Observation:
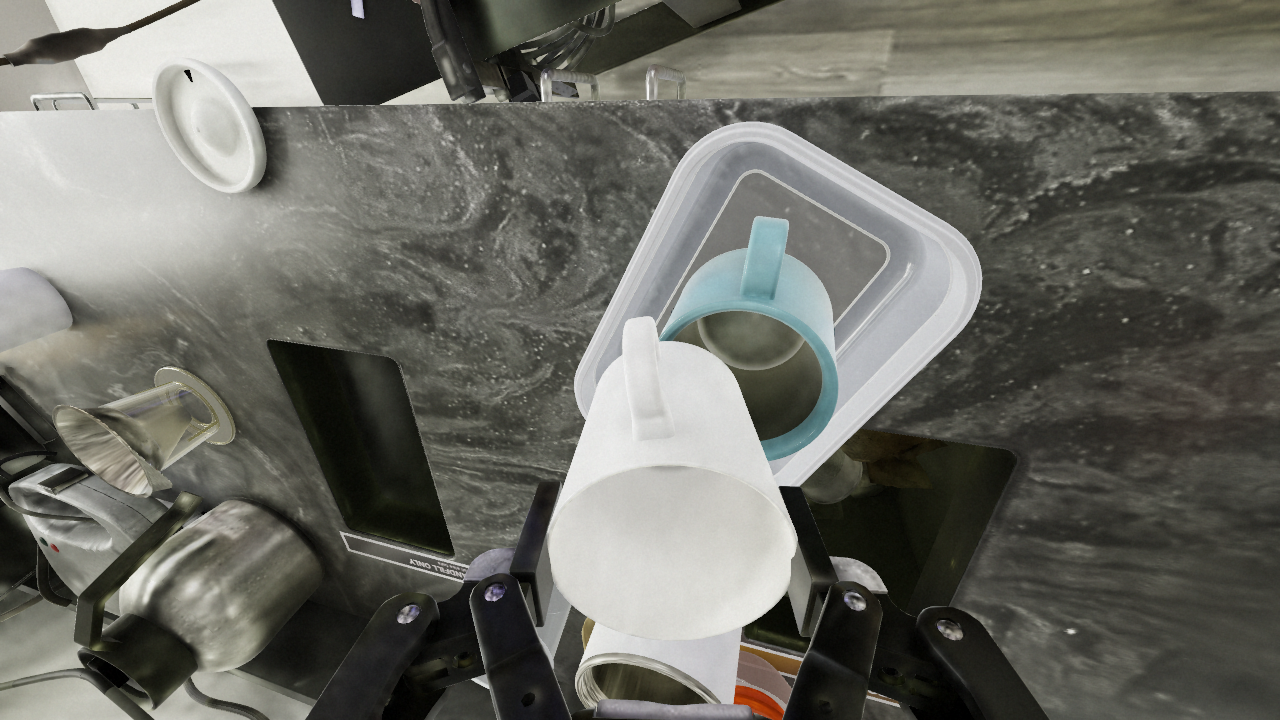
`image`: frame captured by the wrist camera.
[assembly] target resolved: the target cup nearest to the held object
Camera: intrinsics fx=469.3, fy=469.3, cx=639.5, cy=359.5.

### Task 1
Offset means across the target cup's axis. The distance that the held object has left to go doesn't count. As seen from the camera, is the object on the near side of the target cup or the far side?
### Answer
far
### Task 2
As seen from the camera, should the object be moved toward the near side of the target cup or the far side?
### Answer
near
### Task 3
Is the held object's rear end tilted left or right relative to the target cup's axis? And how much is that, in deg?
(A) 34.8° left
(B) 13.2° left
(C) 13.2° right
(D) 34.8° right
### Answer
C
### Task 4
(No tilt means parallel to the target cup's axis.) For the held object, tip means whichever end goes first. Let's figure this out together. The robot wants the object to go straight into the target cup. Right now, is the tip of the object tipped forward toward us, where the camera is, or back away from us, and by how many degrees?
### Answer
Back away from us, 4.9 degrees.
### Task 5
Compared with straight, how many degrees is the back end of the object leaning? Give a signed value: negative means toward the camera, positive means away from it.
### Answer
-4.9°
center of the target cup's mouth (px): (737, 389)
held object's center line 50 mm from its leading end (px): (668, 484)
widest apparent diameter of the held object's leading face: 147 px
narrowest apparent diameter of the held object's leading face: 124 px
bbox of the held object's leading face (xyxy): [594, 340, 741, 465]
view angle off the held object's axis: 32.3°
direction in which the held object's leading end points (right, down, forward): [0.04, -0.45, 0.89]
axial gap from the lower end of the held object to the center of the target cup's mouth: 8.7 mm
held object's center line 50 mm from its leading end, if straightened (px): (634, 484)
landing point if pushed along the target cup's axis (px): (671, 397)
